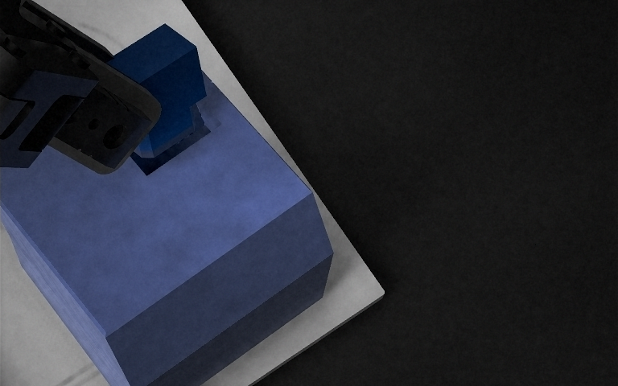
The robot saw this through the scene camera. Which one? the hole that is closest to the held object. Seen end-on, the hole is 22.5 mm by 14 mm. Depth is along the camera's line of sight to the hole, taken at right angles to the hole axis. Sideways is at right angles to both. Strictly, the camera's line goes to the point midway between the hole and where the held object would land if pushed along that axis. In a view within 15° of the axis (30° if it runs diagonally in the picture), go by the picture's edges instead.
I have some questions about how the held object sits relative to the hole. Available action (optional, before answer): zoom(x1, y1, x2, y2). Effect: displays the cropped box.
zoom(30, 0, 300, 270)
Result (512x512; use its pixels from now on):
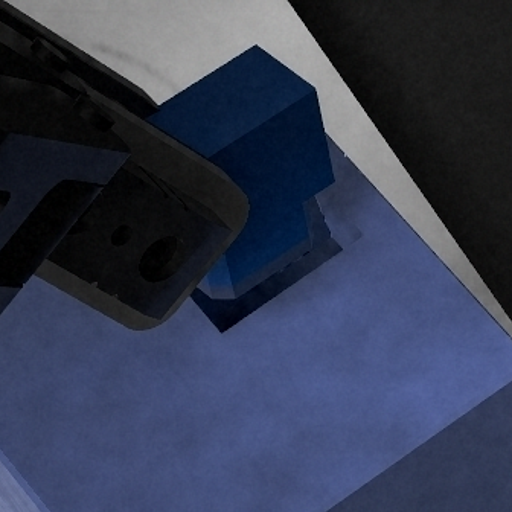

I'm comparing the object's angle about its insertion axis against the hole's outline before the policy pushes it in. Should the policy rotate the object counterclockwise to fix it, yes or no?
No.

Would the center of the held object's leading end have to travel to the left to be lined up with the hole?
no

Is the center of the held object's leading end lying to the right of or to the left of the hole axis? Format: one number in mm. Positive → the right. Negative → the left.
-1.5

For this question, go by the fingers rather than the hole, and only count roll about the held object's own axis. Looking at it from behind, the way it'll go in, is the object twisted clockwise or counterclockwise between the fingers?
counterclockwise

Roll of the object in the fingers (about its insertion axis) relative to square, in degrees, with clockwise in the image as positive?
-7°

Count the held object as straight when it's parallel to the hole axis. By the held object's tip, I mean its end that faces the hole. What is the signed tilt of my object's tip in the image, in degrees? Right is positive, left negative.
-7°

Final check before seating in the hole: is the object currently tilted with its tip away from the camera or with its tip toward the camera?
It is tilted with its tip 10° toward the camera.

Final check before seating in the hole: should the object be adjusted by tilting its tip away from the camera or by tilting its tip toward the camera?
It should be adjusted by tilting its tip 10° away from the camera.

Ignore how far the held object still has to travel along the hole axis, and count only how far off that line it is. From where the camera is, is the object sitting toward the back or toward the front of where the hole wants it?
front
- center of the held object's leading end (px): (254, 258)
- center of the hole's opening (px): (263, 251)
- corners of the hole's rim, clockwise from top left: (164, 266), (305, 169), (364, 235), (221, 333)
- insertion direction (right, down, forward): [0.19, 0.54, 0.82]
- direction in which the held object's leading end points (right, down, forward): [0.12, 0.70, 0.70]
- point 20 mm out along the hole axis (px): (226, 161)
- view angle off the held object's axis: 48°
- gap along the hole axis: 4.9 mm
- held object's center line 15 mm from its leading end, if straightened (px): (225, 191)
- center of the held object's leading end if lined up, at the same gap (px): (254, 229)
